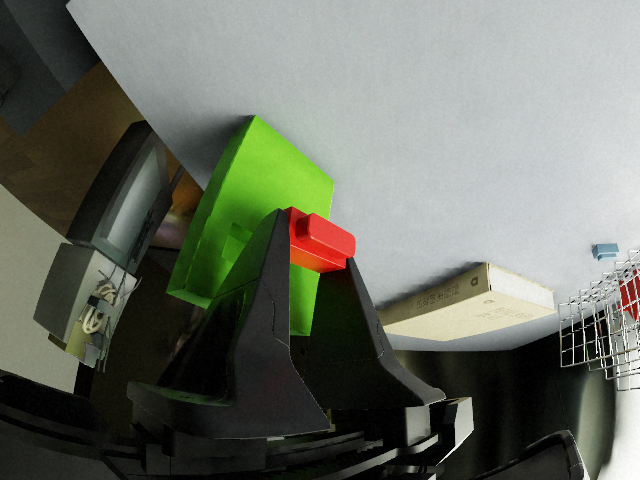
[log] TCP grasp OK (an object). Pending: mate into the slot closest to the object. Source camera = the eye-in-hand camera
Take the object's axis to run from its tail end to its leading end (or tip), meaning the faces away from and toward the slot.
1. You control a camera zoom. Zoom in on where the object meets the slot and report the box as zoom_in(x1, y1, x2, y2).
zoom_in(150, 130, 360, 340)
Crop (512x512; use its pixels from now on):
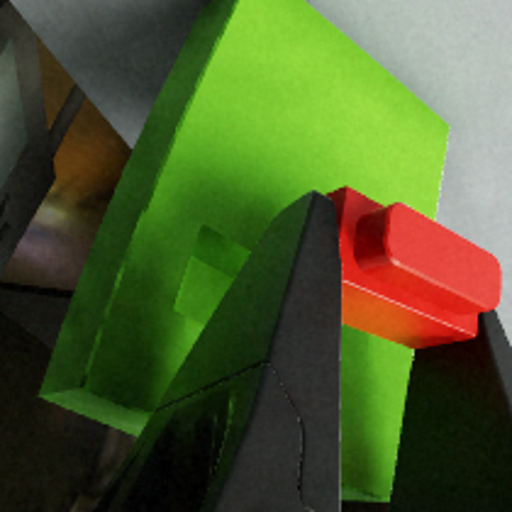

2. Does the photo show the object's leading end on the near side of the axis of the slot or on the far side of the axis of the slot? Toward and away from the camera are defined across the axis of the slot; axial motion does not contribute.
Far side

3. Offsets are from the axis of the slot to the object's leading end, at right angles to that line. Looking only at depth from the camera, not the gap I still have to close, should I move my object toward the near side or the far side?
Toward the near side.

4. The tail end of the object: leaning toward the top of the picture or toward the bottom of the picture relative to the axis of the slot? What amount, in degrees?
1 degree down

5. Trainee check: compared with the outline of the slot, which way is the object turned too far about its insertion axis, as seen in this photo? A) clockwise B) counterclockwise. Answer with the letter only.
B

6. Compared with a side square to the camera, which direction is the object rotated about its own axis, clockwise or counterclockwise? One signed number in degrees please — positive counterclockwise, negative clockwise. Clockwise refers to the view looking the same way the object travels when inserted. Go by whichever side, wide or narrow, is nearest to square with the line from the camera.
-30

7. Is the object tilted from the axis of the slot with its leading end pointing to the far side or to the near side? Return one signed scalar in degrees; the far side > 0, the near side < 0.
1

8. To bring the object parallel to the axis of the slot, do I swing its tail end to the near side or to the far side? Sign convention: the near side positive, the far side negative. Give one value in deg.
-1

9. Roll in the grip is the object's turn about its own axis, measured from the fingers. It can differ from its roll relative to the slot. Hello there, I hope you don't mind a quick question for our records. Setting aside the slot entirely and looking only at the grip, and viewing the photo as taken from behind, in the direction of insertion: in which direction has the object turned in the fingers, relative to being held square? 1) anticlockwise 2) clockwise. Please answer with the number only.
1

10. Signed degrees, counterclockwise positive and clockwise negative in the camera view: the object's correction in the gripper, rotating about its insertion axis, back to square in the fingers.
-3°

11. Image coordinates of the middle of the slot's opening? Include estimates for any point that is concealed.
(267, 307)

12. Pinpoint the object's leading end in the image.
(352, 285)

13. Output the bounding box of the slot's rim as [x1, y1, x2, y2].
[173, 222, 345, 384]

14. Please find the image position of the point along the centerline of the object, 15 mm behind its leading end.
(416, 267)

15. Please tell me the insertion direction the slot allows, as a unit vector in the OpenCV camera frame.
[-0.74, 0.21, 0.64]

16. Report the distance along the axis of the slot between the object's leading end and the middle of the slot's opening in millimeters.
13 mm

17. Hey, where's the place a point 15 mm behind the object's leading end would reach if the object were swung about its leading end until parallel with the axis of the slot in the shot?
(417, 266)

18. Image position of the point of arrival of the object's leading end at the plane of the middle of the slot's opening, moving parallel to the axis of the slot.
(303, 299)
